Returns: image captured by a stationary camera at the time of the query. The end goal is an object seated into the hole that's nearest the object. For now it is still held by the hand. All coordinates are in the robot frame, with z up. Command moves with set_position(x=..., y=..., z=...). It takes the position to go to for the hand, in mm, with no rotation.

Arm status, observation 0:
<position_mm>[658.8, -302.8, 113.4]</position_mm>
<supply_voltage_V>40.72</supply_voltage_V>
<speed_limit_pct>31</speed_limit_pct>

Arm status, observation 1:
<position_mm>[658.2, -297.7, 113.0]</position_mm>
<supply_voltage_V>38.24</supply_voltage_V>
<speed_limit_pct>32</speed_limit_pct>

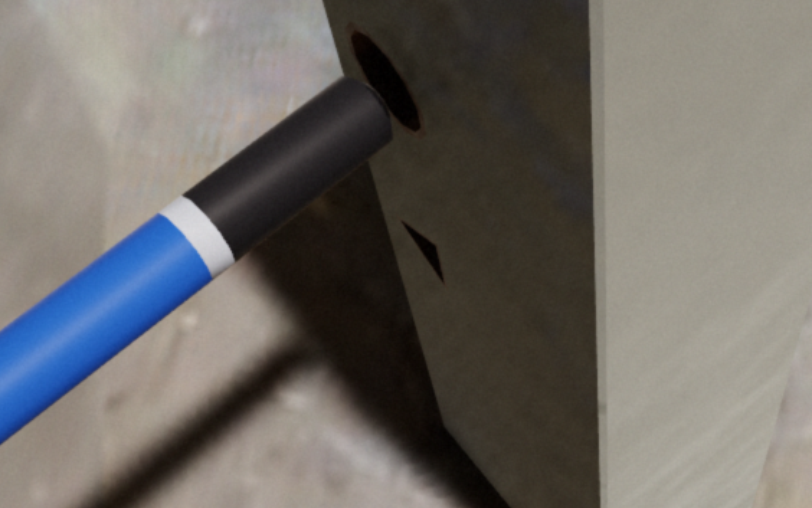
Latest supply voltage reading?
38.24 V
